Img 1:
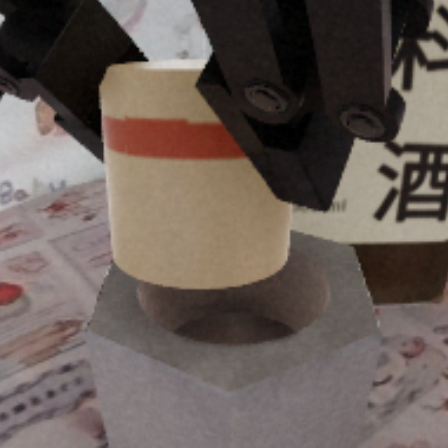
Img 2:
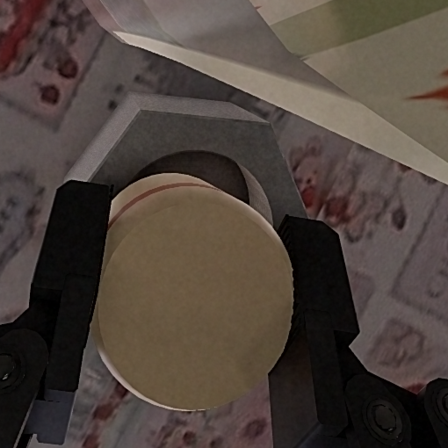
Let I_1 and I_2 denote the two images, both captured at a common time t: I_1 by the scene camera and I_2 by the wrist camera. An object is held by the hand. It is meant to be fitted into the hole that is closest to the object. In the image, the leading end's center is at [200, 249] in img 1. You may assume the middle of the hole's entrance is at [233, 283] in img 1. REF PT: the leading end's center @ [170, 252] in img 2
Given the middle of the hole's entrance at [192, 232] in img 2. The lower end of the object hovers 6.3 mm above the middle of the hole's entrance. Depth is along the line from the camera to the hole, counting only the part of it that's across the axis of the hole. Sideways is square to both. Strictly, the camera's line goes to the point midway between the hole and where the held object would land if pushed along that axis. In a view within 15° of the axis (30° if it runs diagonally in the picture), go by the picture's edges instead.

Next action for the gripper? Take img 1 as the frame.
Swing the object's tail end 2.5° left and 7.0° closer to the camera, pivoting on its leading end. Move the object 6 mm right. Then slide it straight in.
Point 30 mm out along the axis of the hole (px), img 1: [229, 114]
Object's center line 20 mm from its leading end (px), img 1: [199, 133]
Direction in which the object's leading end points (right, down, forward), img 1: [0.03, 0.88, 0.47]
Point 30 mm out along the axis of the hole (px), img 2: [226, 297]
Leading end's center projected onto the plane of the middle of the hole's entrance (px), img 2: [166, 241]
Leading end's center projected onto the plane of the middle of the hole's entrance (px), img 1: [201, 280]
